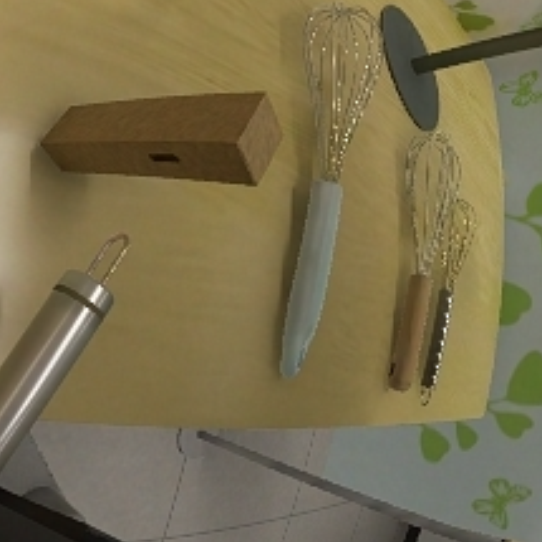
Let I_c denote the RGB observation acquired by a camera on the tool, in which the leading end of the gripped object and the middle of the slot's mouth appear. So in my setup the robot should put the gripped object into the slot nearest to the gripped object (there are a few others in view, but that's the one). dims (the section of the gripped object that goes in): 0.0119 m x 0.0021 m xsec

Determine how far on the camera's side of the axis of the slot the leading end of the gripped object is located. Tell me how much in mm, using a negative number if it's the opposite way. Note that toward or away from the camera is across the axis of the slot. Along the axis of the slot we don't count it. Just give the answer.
-6
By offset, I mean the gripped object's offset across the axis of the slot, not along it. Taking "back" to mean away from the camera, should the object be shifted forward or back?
forward
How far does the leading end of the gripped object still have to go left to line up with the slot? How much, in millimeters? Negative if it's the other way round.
3
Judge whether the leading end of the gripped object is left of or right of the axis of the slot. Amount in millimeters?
right, 3 mm
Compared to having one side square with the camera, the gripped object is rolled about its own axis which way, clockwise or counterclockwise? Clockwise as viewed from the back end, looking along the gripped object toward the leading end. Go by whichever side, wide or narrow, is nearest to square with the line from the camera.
clockwise
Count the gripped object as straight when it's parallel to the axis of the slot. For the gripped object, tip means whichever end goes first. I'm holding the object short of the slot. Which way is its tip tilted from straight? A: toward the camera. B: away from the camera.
A
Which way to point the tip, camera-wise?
Away from the camera.
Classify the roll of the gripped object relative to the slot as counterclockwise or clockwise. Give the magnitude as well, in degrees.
Unclear from this view: somewhere between 2° counterclockwise and 34° counterclockwise. A closer look or another angle would help.
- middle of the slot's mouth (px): (164, 158)
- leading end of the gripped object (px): (124, 233)
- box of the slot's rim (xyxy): [148, 154, 180, 162]
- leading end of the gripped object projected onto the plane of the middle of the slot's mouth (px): (166, 171)
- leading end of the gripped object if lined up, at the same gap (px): (120, 221)
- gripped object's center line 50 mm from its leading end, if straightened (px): (38, 356)
